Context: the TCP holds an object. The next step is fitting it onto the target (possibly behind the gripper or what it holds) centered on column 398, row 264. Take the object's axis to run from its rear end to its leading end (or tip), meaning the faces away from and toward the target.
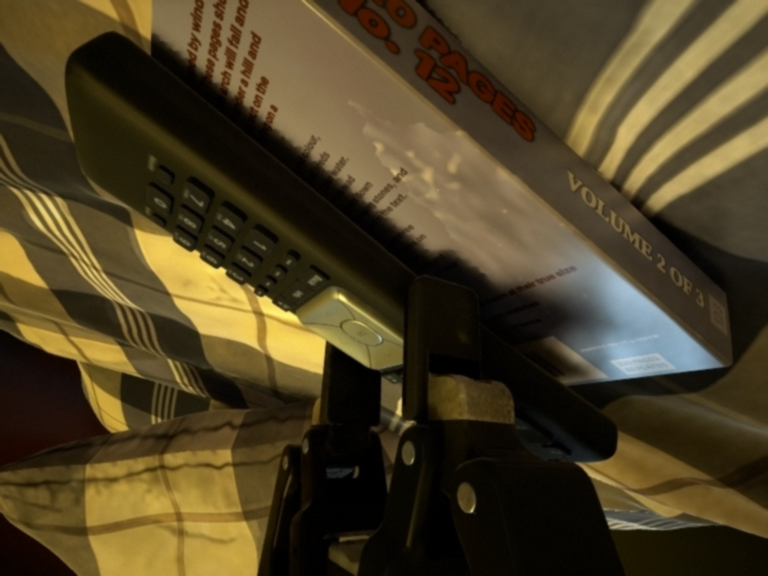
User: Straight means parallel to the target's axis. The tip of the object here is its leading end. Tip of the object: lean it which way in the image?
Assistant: Left

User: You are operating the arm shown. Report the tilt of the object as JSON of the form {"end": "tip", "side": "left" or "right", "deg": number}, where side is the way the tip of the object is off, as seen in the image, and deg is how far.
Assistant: {"end": "tip", "side": "right", "deg": 2}

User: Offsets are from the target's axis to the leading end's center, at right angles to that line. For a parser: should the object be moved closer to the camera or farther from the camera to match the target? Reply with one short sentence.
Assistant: It should be moved closer to the camera.

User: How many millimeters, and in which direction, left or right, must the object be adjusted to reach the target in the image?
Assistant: 1.5 mm, right

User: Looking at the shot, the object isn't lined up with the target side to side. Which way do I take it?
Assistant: Right

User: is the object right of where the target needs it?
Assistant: no

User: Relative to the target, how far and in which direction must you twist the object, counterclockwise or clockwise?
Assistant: Twist it 2° counterclockwise.

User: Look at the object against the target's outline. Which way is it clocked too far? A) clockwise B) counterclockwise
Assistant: A

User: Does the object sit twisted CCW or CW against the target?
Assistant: It sits twisted 2° CW.
